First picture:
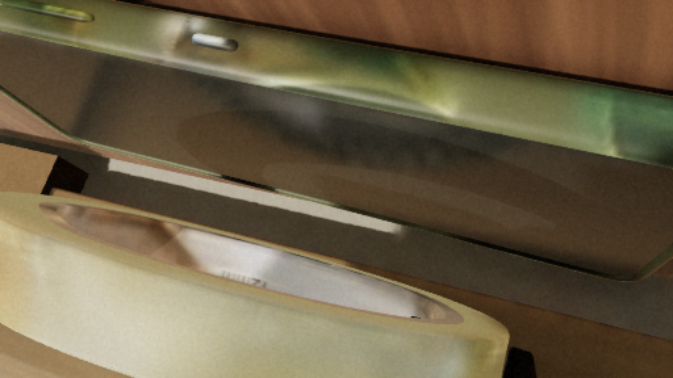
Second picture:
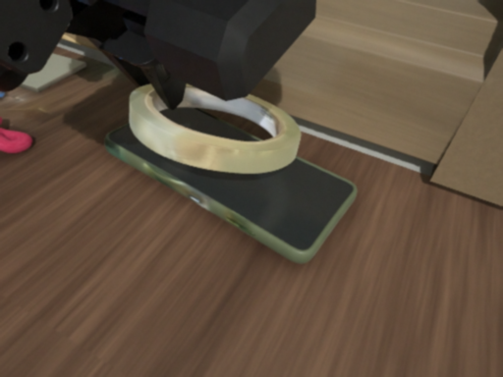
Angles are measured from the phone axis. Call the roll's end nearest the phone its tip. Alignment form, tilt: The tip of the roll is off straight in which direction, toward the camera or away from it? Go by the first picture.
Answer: The tip is off straight by 12° toward the camera.
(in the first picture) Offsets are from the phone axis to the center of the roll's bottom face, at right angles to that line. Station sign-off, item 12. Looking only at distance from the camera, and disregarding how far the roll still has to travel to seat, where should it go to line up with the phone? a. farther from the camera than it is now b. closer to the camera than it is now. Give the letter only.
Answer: a
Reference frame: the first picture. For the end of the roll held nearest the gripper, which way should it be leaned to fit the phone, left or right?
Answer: left
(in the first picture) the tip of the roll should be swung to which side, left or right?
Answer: right
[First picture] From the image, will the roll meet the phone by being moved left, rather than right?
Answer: Yes
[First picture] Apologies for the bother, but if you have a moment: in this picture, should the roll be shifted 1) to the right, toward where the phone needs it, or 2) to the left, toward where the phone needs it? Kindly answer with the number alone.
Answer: 2
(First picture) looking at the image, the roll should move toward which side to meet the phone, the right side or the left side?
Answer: the left side
